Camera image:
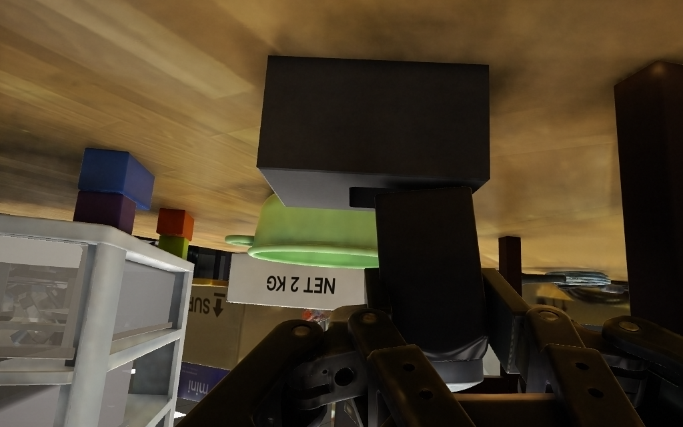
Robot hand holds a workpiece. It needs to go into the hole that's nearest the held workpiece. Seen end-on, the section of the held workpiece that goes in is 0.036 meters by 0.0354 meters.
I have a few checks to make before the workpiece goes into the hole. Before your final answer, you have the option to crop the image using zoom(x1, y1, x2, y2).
zoom(280, 97, 610, 427)
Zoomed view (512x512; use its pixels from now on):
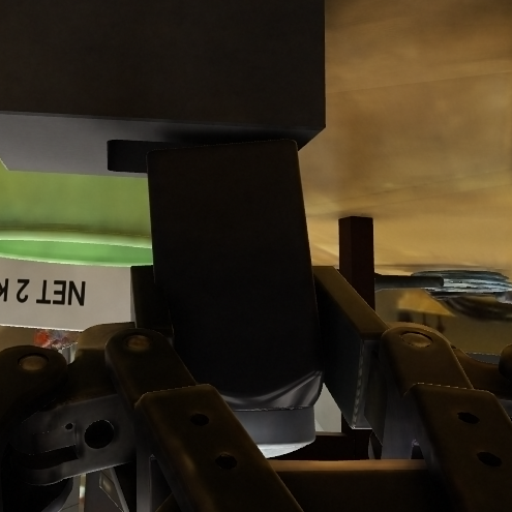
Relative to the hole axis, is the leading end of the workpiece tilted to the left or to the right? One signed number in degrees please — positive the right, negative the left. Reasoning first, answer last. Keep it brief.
Leading end at x=221, y=164
50 mm back along its center line: x=235, y=363
If it were straight, that would be at x=216, y=362
The difference has a component of 18.2 px to the right
At about 4.2 px/mm, that's 18.2 / 4.2 = 4.3 mm
Its rear end leans asin(4.3 / 50) = 5° that way, so its leading end points to the left
So: -5
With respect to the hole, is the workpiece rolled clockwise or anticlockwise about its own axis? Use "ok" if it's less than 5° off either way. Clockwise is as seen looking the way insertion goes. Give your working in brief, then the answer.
Across its leading end, its midline runs from x=153, y=169 to x=291, y=158
Matched to the hole, that would run from x=153, y=165 to x=289, y=162
So it's rolled about 11° anticlockwise
So: Anticlockwise
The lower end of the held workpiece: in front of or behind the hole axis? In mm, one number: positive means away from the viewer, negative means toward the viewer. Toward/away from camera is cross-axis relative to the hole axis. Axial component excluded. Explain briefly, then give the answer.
Leading end at x=221, y=164, hole at x=175, y=160
Gap along the axis ≈ 4.2 mm
Pushed straight in, it lands at x=221, y=148
Its miss has a component of 12.7 px toward the viewer
Scale that way ≈ 0.89 px/mm
Offset = 12.7 / 0.89 = 14.3 mm
So: -14.3
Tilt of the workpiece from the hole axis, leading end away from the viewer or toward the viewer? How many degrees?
Away, 3°
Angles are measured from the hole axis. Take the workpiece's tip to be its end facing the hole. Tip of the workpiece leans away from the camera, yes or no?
Yes
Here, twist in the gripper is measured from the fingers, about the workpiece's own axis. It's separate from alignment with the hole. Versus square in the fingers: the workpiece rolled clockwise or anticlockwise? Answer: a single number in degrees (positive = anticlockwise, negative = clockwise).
+11
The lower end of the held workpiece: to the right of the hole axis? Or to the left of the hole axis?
Right
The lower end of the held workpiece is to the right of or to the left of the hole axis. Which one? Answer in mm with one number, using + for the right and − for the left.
+12.3
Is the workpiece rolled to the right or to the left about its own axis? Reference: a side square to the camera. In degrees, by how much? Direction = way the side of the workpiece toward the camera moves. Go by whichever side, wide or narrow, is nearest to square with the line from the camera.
0°
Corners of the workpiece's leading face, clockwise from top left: x=144, y=149, x=297, y=137, x=287, y=176, x=161, y=185
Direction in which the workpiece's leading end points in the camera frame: [-0.02, -0.97, 0.26]
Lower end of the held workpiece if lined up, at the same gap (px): x=175, y=174
